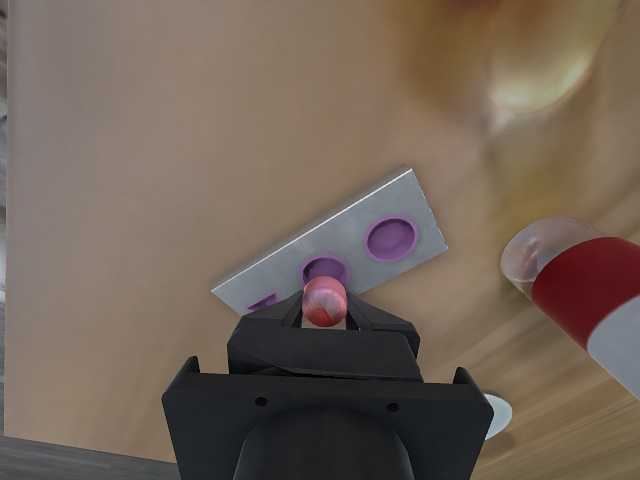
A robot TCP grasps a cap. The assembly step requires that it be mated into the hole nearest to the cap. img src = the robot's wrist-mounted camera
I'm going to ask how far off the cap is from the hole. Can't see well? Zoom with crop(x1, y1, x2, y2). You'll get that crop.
crop(280, 250, 380, 350)
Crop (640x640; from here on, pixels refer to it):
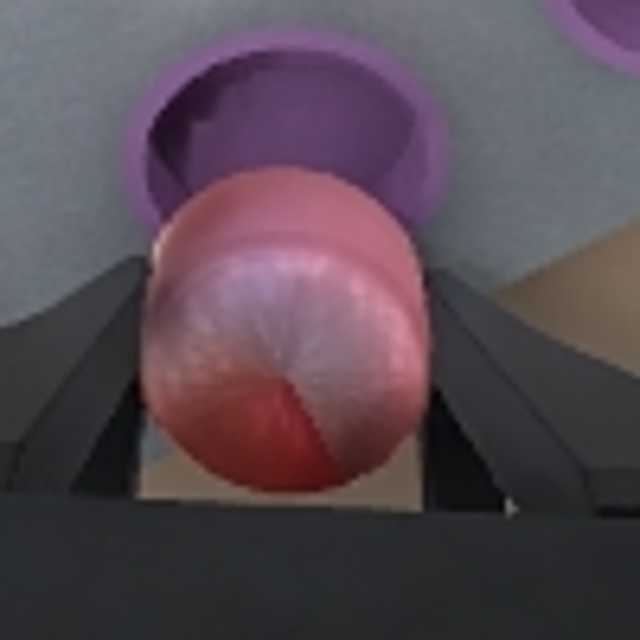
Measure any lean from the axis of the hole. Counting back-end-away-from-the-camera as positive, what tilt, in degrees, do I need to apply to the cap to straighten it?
13 degrees
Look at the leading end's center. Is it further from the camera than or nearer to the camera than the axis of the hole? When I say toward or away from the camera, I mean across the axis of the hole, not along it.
further
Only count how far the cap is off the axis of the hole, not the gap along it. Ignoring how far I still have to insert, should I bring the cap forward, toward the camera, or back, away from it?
I should bring it forward.
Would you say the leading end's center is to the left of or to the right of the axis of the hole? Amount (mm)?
left, 1 mm
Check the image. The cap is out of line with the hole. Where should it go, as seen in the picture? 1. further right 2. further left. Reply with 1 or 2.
1
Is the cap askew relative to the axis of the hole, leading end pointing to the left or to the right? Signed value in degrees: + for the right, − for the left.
3
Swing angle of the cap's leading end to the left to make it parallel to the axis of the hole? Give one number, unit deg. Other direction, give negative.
3
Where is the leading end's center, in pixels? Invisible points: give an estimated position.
(285, 294)
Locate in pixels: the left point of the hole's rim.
(142, 179)
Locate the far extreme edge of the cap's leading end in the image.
(295, 414)
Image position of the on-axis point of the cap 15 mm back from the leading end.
(284, 366)
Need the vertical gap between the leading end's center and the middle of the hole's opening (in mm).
7 mm
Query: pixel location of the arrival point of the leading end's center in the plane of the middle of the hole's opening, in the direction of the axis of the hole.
(282, 254)
